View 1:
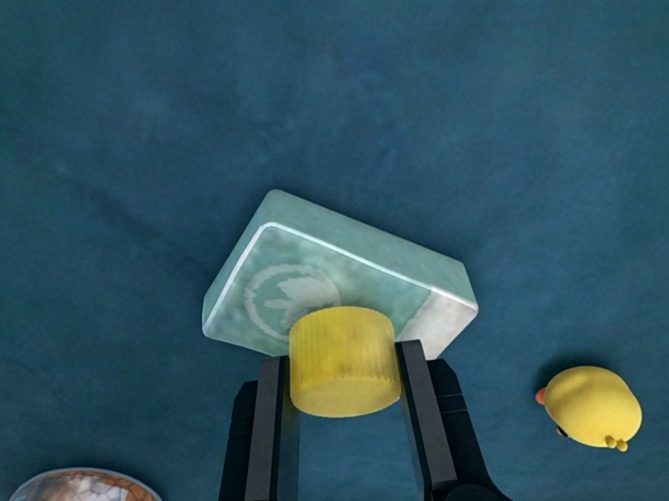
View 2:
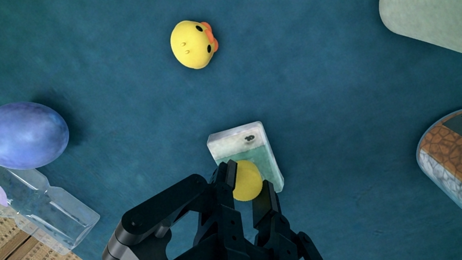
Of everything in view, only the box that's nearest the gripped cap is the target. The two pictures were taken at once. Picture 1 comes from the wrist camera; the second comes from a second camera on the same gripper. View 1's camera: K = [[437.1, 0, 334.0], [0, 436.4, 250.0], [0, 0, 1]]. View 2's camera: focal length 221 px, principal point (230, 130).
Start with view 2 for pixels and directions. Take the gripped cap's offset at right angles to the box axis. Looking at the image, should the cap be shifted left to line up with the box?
No

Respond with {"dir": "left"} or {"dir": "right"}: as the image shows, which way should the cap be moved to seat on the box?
{"dir": "right"}

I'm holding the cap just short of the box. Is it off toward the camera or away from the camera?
It's off away from the camera.

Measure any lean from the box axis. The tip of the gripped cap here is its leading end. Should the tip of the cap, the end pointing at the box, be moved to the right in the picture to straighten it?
Yes

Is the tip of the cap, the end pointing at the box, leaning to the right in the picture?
No

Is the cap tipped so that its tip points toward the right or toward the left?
Its tip points toward the left.

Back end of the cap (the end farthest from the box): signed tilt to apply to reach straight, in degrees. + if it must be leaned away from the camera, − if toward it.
15°
